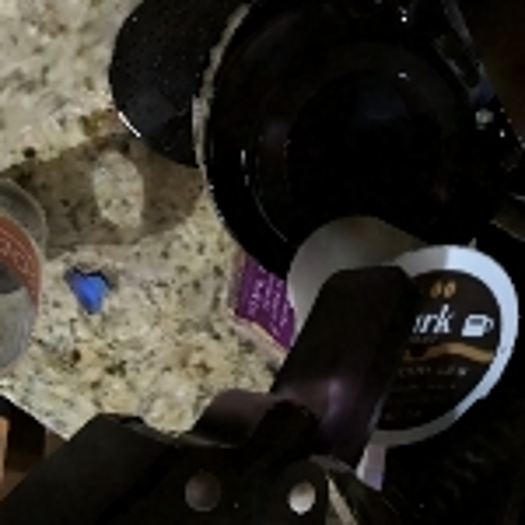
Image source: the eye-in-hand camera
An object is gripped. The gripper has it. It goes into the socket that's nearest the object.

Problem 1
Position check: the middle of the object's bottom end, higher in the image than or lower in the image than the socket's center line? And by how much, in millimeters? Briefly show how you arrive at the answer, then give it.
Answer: Leading end at [349, 276], socket at [368, 155]
Gap along the axis ≈ 3.7 mm
Pushed straight in, it lands at [344, 271]
Its miss has a component of 112.9 px down in the image
Scale that way ≈ 3.42 px/mm
Offset = 112.9 / 3.42 = 33.0 mm
Answer: lower, 33.0 mm

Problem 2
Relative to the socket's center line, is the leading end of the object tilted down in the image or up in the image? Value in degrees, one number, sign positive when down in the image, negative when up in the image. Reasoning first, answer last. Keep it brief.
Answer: Leading end at [349, 276]
30 mm back along its center line: [397, 326]
If it were straight, that would be at [398, 324]
The difference has a component of 2.3 px down in the image
At about 3.65 px/mm, that's 2.3 / 3.65 = 0.6 mm
Its tail end leans asin(0.6 / 30) = 1° that way, so its leading end points up in the image
Answer: -1

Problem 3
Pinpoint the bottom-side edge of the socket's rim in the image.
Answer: [366, 237]

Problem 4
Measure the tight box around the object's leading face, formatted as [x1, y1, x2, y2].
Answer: [287, 215, 407, 333]

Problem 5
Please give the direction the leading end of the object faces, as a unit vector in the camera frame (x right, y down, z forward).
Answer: [-0.34, -0.22, 0.91]
